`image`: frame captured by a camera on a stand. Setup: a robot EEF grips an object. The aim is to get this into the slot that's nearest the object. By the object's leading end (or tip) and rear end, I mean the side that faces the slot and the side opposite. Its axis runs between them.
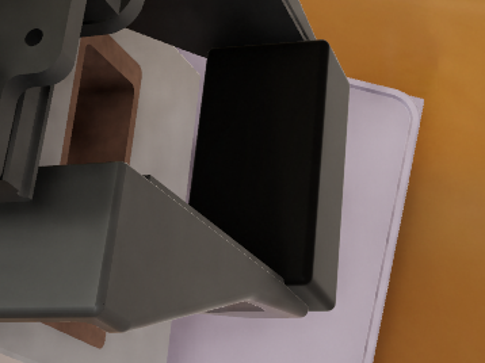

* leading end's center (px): (209, 178)
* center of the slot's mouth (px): (94, 180)
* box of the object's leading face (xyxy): [175, 45, 237, 313]
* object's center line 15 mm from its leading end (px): (279, 175)
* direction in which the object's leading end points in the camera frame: [-0.95, 0.05, 0.31]
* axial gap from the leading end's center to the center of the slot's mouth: 23 mm
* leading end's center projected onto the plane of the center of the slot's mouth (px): (108, 183)
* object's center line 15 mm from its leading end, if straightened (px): (278, 174)

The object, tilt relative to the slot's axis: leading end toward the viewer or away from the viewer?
toward

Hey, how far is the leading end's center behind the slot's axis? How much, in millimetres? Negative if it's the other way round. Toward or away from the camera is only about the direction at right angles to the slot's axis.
+6

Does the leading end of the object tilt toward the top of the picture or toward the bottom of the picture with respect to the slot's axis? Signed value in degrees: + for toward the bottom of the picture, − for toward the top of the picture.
-1

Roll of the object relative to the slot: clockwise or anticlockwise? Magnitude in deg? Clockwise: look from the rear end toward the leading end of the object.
clockwise, 2 degrees

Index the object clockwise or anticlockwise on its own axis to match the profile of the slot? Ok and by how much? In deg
anticlockwise, 2 degrees

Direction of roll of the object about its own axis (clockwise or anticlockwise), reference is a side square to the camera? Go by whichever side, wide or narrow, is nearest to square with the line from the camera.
clockwise
